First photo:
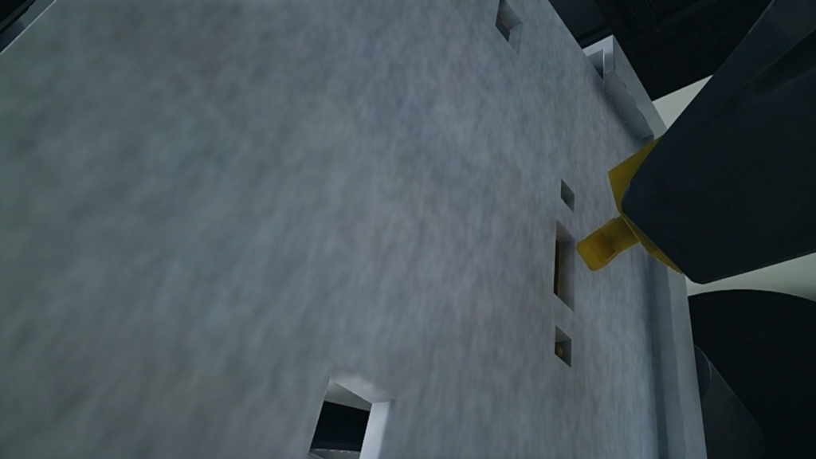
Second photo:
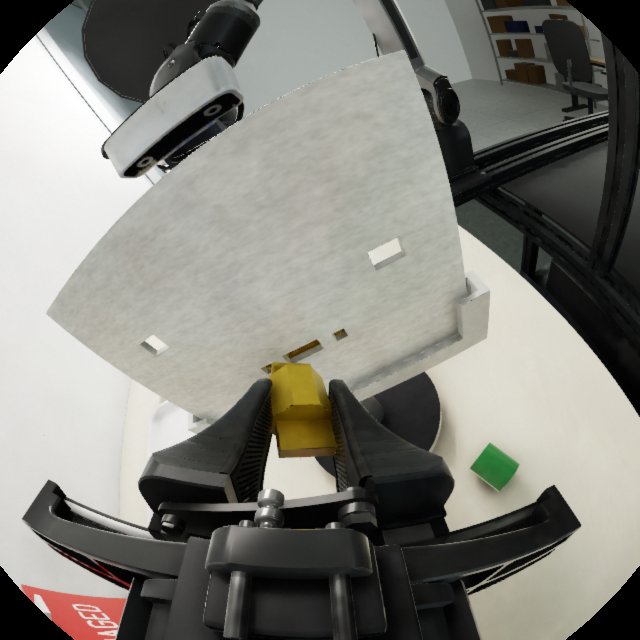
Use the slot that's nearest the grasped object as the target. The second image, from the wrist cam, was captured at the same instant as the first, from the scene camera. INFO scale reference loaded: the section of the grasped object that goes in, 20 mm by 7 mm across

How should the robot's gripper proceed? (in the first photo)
Tilt the grasped object's back end 13° toward the bottom of the picture and 5° further from the camera, pivoting on its leading end. Turn it 41° anticlockwise, as seen from its back end. Shift the grasped object 1.6 mm toward the bottom of the picture and 9.5 mm further from the camera. Then slide it straight in.
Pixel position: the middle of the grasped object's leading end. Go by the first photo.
(597, 247)
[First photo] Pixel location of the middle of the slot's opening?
(565, 264)
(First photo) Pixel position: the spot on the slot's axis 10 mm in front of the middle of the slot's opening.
(603, 253)
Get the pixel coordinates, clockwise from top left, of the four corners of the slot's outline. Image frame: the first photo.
(557, 221), (575, 239), (573, 309), (555, 291)
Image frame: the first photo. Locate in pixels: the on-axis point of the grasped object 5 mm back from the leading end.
(615, 237)
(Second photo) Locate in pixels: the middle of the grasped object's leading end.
(290, 367)
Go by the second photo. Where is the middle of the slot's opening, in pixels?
(303, 352)
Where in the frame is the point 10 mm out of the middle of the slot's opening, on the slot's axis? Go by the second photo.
(306, 367)
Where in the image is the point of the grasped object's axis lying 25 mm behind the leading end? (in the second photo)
(297, 402)
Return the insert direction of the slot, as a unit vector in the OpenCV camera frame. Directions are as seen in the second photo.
[-0.19, -0.67, 0.71]
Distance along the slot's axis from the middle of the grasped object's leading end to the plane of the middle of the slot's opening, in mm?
12.7 mm
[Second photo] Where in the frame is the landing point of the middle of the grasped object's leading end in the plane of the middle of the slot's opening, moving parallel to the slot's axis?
(288, 348)
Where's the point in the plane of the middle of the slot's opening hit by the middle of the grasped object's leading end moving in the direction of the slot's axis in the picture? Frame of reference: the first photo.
(547, 262)
